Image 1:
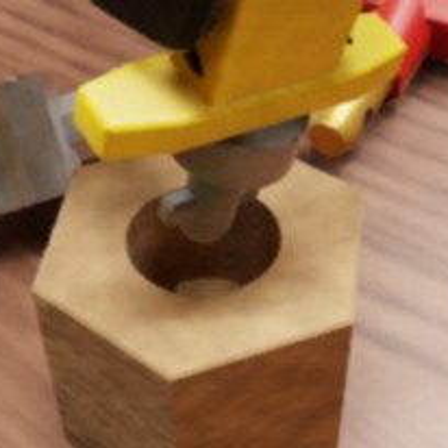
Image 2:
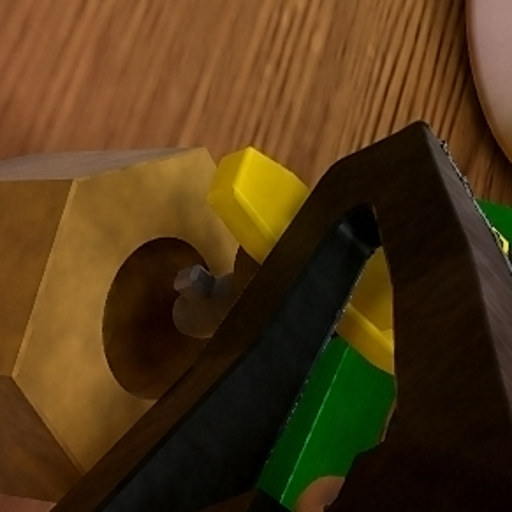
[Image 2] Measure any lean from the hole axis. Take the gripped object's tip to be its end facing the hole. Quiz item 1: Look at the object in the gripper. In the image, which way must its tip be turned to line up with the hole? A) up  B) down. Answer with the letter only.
A

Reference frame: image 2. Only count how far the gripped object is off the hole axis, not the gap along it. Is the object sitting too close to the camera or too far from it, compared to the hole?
Too far

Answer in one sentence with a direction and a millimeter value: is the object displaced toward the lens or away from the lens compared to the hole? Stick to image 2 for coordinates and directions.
It is displaced 1.5 mm away from the lens.

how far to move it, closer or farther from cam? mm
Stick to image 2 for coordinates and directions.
closer, 1.5 mm
